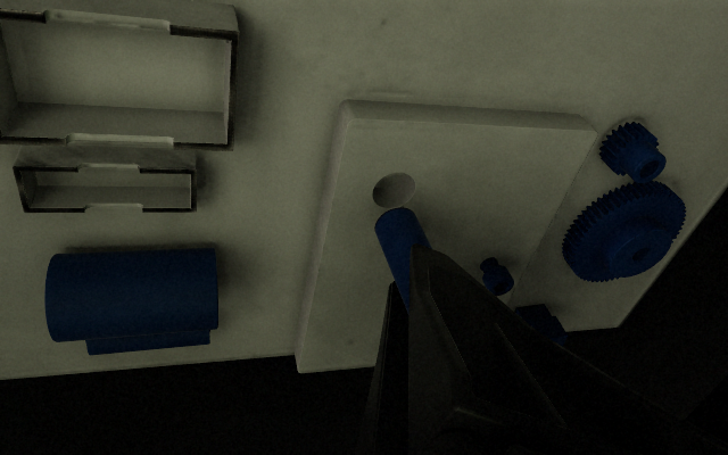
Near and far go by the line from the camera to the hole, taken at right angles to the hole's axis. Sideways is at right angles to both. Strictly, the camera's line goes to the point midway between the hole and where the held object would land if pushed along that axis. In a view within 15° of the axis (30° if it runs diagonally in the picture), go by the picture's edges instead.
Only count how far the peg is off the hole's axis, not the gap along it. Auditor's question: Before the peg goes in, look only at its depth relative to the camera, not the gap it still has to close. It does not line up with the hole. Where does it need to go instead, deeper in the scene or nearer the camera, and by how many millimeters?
Deeper in the scene, 4.8 mm
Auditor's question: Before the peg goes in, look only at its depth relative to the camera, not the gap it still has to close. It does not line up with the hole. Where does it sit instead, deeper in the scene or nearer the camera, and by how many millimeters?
Nearer the camera, 4.8 mm
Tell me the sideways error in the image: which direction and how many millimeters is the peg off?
Left, 4.6 mm
